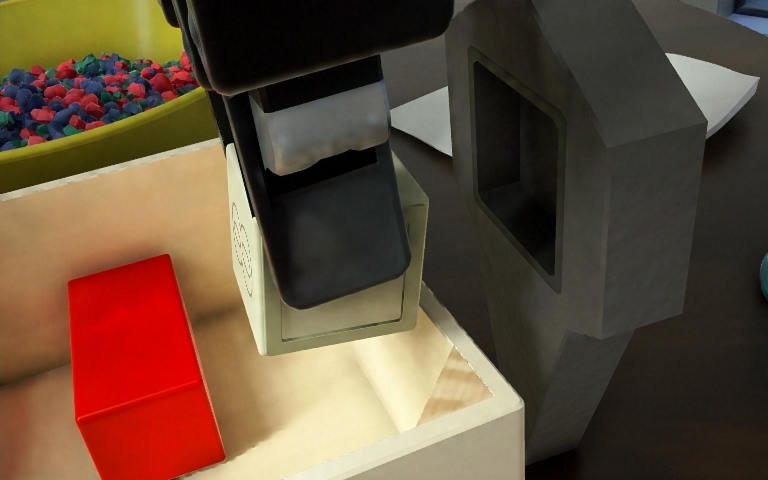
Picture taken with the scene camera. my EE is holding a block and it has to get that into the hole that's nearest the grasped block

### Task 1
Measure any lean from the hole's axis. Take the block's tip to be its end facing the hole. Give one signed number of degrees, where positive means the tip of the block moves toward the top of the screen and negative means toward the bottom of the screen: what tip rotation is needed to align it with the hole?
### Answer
7

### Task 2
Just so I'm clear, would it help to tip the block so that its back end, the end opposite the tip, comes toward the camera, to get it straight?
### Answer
No

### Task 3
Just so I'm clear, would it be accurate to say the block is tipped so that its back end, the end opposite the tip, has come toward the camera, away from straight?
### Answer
Yes

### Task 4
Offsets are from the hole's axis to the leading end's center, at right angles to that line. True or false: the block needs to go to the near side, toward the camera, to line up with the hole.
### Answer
True

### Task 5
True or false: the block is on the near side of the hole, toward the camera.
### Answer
False

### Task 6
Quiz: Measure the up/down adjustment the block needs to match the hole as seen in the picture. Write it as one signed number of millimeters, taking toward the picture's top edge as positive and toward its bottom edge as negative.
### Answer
+5.5 mm
